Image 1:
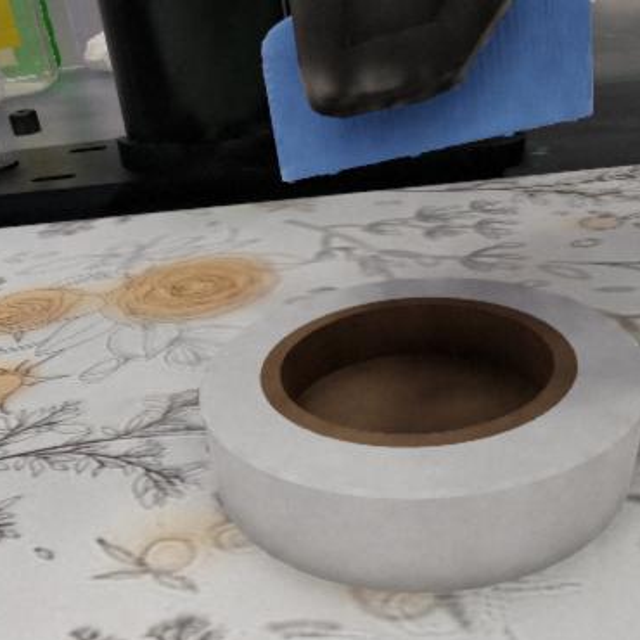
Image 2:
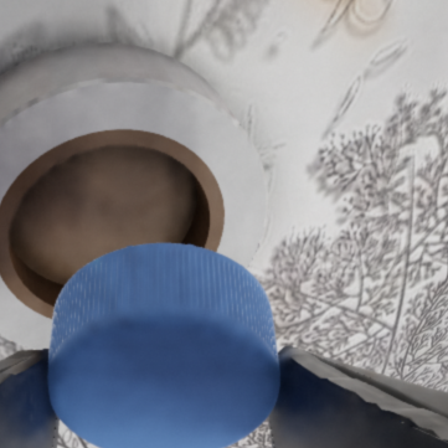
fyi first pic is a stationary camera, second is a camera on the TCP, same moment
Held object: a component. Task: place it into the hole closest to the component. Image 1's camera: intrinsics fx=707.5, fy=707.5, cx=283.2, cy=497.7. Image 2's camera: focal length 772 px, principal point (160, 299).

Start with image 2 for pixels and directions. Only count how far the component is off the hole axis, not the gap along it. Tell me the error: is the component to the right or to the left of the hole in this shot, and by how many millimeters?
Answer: To the right, 2.8 millimeters
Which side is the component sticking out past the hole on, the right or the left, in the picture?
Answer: right
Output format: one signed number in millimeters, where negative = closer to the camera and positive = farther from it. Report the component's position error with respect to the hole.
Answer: -1.1
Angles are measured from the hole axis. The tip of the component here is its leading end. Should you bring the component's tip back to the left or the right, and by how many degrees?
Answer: The left, 14.4°
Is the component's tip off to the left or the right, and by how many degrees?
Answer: The right, 14.4°
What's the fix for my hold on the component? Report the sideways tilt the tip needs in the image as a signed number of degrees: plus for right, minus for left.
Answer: -14.4°
